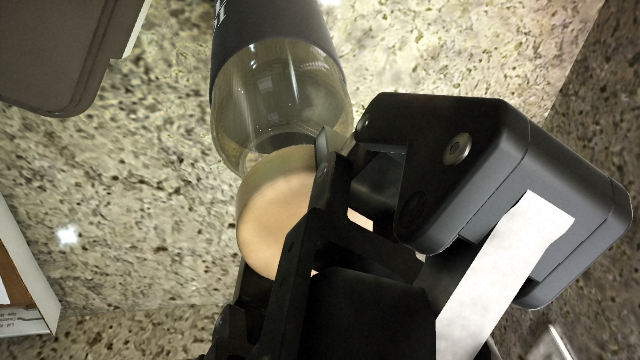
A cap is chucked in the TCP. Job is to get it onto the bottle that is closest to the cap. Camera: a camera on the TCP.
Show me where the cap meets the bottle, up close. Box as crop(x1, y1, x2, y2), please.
crop(160, 80, 370, 290)
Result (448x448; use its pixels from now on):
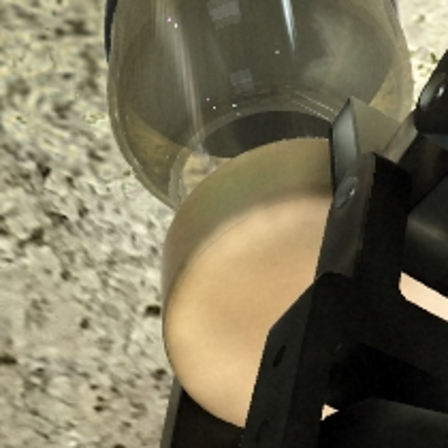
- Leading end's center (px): (298,258)
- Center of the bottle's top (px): (274,187)
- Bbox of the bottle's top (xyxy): [168, 102, 378, 261]
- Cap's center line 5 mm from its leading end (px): (303,273)
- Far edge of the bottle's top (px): (286,260)
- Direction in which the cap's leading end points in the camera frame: [-0.19, -0.50, 0.84]
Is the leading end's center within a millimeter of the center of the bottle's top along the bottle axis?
No
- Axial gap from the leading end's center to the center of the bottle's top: 19 mm
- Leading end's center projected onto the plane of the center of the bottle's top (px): (287,189)
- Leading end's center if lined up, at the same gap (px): (284,256)
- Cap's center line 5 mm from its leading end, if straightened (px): (302,278)
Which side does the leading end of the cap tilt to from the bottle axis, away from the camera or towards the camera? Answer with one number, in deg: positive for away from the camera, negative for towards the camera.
12
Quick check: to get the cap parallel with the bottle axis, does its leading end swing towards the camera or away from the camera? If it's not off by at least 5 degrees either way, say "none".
Towards
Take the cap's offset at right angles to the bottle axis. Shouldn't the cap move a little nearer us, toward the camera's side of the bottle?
Yes
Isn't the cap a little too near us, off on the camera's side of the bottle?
No
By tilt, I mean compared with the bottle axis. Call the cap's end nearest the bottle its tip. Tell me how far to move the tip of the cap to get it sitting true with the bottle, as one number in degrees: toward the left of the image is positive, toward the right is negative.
-3°
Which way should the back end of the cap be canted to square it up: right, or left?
It should be canted left.
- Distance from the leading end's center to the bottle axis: 3 mm
